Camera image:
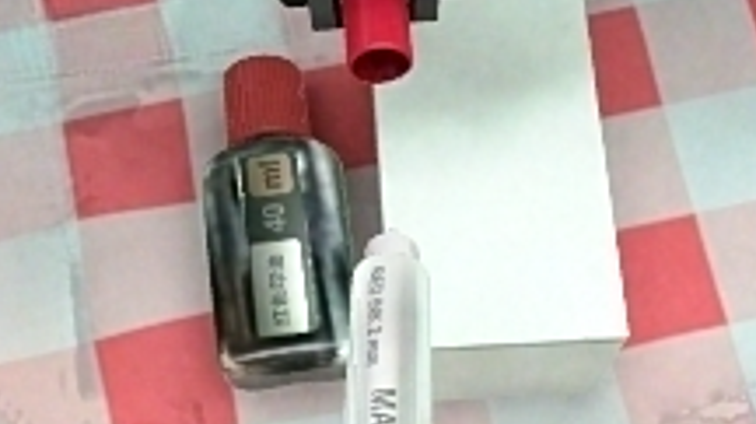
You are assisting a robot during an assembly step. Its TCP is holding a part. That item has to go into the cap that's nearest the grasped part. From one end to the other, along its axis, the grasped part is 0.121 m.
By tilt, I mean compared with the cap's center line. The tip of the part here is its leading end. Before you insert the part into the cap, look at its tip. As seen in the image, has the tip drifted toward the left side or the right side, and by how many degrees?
The right side, 4.1 degrees
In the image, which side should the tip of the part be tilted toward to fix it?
Left
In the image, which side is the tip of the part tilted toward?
Right
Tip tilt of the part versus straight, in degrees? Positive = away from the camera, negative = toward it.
+26.0°
